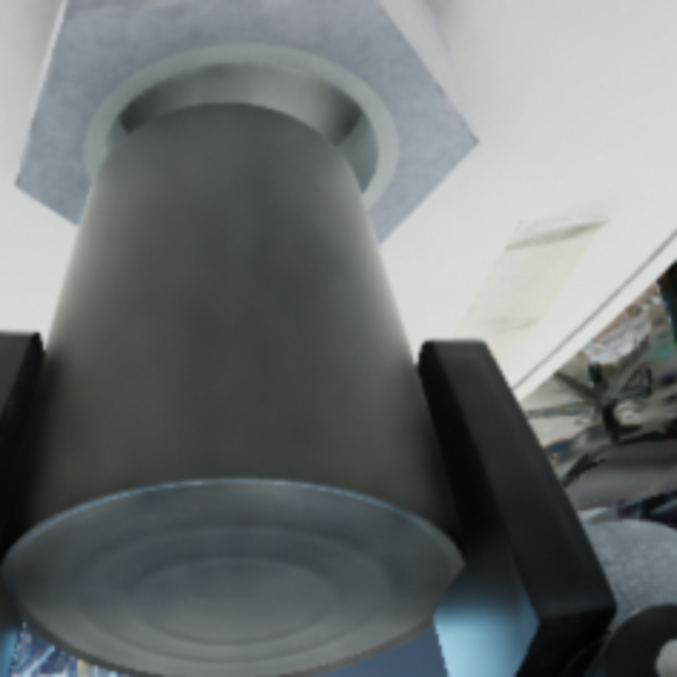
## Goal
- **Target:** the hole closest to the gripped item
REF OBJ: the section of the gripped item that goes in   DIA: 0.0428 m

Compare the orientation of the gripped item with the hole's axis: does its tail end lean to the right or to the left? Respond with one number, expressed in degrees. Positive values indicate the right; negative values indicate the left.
1
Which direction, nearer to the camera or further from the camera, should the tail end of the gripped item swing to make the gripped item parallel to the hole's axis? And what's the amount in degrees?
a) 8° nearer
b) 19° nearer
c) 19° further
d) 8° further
c
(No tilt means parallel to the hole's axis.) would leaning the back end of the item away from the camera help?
yes
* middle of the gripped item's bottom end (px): [224, 225]
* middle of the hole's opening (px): [241, 165]
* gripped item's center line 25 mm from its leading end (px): [226, 339]
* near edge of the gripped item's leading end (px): [220, 99]
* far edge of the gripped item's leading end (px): [227, 328]
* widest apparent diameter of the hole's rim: 275 px
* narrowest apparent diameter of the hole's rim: 181 px
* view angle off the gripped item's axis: 35°
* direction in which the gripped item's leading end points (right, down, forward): [-0.03, -0.58, 0.81]
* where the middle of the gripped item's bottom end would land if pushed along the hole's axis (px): [224, 169]
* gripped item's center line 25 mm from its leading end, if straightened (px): [226, 376]
